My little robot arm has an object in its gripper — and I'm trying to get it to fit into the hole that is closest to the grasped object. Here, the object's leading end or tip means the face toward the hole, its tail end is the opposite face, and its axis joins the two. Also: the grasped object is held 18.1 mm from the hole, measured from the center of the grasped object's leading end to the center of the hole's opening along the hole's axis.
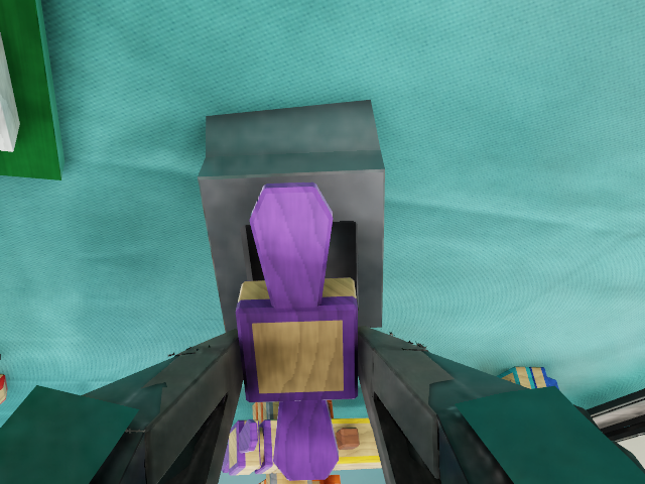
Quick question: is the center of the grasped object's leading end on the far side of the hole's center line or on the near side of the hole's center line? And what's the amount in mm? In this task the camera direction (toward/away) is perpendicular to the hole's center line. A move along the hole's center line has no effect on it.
6.1 mm to the far side
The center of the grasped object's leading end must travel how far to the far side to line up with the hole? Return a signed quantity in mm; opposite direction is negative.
-6.1
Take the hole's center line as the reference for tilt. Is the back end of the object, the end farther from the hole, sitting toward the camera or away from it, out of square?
Toward the camera
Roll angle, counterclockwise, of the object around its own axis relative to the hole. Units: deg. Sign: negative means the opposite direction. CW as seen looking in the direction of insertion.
-1
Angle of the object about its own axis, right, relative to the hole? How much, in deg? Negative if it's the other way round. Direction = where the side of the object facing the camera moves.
1
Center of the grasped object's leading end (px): [300, 324]
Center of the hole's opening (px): [302, 271]
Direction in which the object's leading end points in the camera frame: [-0.02, -0.44, 0.90]
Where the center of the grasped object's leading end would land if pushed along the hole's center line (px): [302, 286]
